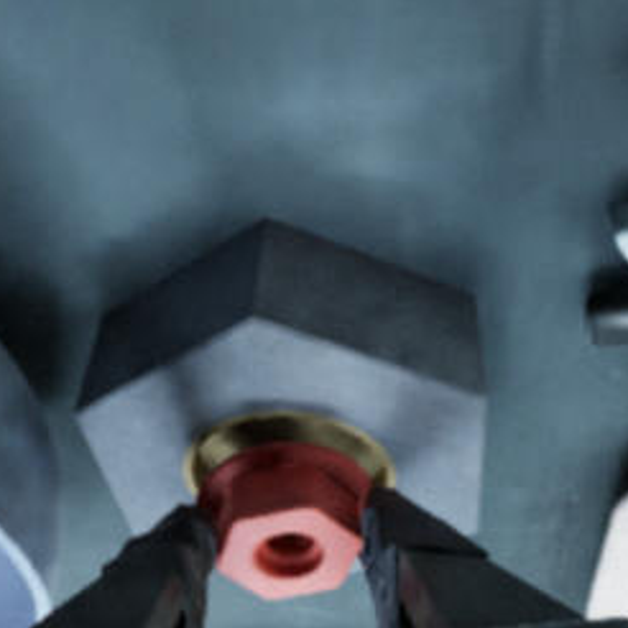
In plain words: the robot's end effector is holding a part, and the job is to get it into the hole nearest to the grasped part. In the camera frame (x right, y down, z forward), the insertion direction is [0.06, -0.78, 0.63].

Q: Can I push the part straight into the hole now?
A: No. Tilt the part's rear end 6 degrees left and 9 degrees farther from the camera, pivoting on its leading end. Then push it straight in.
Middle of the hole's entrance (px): [289, 479]
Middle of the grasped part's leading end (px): [285, 505]
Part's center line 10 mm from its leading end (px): [288, 545]
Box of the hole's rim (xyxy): [191, 417, 387, 532]
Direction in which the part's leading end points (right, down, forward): [-0.05, -0.67, 0.74]
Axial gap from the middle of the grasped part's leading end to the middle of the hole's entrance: 5.8 mm
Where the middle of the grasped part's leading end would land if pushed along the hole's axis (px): [287, 480]
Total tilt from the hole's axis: 11 degrees
